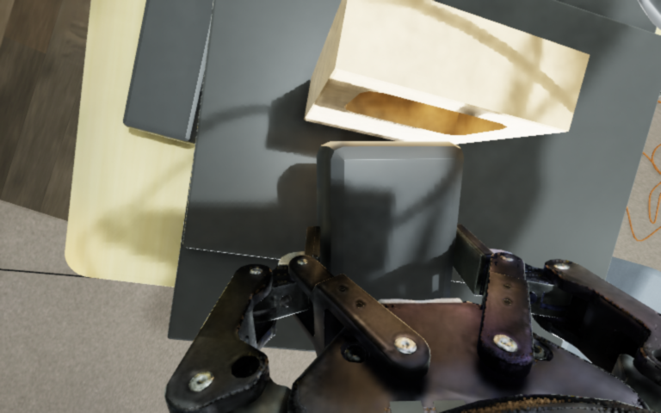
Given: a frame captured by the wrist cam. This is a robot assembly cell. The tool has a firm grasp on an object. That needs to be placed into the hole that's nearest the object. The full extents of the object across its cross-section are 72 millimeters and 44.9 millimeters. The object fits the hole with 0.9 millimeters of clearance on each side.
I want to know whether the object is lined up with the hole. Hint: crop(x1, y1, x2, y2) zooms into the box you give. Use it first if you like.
crop(260, 10, 650, 400)
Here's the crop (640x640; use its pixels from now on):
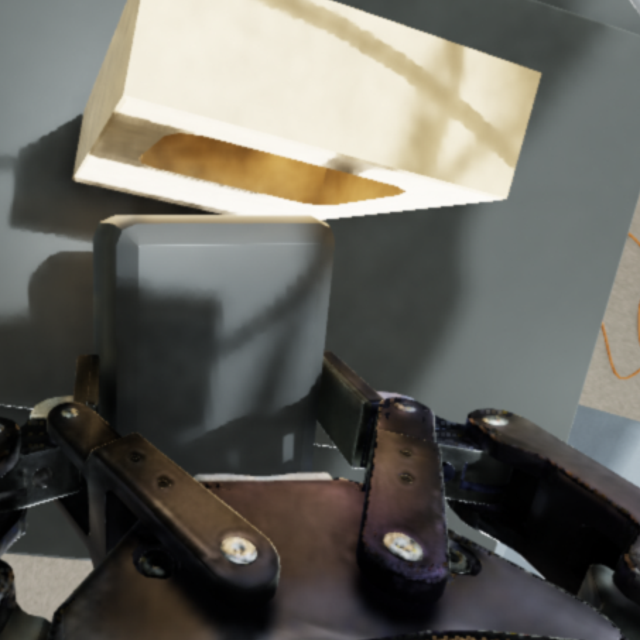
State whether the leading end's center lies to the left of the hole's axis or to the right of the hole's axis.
left
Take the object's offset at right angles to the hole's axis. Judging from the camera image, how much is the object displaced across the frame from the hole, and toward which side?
14.4 mm toward the left
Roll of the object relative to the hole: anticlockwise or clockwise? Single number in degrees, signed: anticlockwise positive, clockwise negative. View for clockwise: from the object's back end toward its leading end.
0
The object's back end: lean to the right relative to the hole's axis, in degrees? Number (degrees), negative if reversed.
+9
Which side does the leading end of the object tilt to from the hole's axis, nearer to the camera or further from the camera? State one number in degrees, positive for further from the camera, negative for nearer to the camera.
-9
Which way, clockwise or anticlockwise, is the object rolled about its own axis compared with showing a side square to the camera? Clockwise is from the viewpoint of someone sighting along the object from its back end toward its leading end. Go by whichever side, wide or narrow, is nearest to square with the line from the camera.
clockwise
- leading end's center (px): (206, 215)
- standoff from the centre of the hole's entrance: 14.2 mm
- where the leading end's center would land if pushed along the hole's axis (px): (215, 171)
